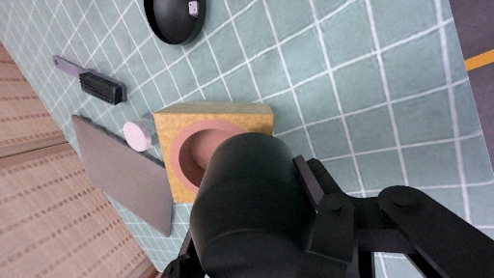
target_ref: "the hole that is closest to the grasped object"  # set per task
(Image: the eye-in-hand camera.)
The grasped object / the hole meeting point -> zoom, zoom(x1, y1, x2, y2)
zoom(130, 18, 390, 278)
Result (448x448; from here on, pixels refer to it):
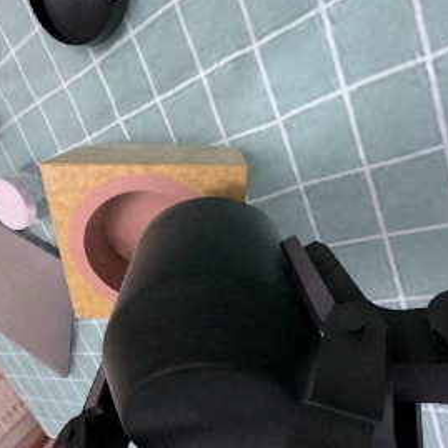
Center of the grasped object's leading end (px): (211, 269)
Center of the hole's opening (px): (148, 251)
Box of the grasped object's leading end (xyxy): [134, 196, 291, 327]
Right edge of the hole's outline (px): (212, 262)
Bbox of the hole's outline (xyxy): [83, 190, 213, 301]
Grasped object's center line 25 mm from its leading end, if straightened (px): (212, 308)
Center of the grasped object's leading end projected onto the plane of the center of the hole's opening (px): (211, 240)
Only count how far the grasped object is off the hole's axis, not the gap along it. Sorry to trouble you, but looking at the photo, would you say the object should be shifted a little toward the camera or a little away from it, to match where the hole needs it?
away
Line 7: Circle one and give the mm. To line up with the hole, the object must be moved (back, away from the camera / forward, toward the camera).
Back, away from the camera, 15.5 mm
